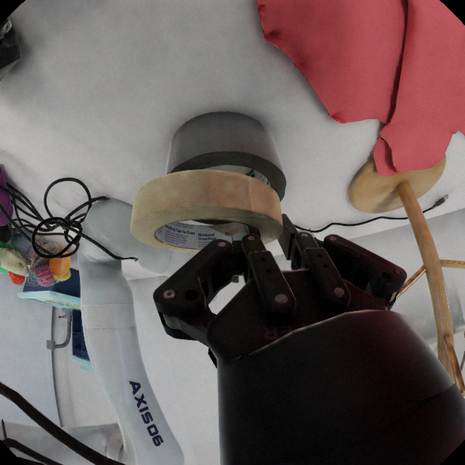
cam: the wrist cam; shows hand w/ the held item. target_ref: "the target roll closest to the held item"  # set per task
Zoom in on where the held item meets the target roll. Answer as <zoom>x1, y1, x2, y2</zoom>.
<zoom>70, 50, 340, 320</zoom>
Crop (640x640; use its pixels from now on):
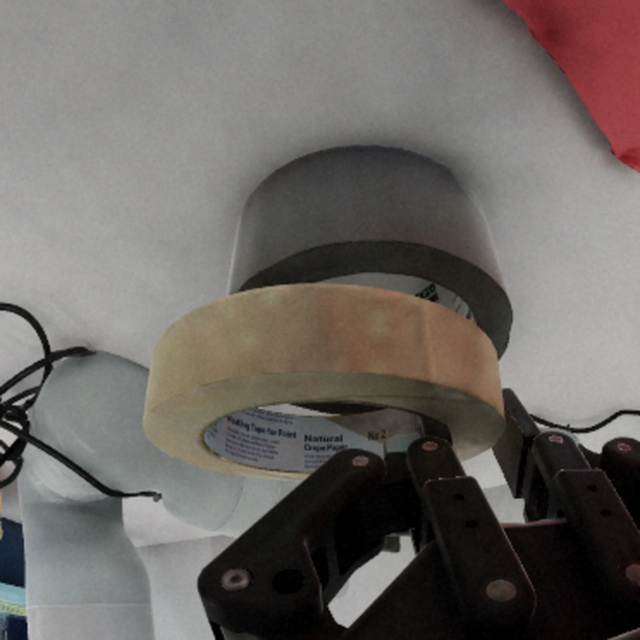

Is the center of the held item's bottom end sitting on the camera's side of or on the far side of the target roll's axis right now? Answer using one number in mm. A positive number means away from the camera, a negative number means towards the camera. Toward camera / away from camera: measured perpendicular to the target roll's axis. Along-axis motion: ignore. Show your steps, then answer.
Leading end at [324, 376], target roll at [368, 348]
Gap along the axis ≈ 10.0 mm
Pushed straight on, it lands at [324, 352]
Its miss has a component of 2.5 px away from the camera
Scale that way ≈ 1.63 px/mm
Offset = 2.5 / 1.63 = 1.5 mm
Answer: 1.5

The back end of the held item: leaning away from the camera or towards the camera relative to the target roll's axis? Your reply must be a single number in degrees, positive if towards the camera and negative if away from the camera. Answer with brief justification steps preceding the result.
Leading end at [324, 376]
20 mm back along its center line: [324, 432]
If it were straight, that would be at [325, 429]
The difference has a component of 4.0 px away from the camera
At about 1.36 px/mm, that's 4.0 / 1.36 = 2.9 mm
Its back end leans asin(2.9 / 20) = 8° that way, so its leading end points towards the camera
Answer: -8

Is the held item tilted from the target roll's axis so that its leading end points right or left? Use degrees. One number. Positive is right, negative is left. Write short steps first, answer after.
Leading end at [324, 376]
20 mm back along its center line: [324, 432]
If it were straight, that would be at [325, 429]
The difference has a component of 1.3 px left
At about 3.07 px/mm, that's 1.3 / 3.07 = 0.4 mm
Its back end leans asin(0.4 / 20) = 1° that way, so its leading end points right
Answer: 1

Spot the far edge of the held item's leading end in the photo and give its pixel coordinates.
[332, 428]

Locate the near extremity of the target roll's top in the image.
[371, 238]

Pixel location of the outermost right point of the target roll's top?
[510, 346]

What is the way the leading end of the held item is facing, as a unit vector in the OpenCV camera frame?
[-0.04, -0.96, 0.29]

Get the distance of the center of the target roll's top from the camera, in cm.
17.8 cm
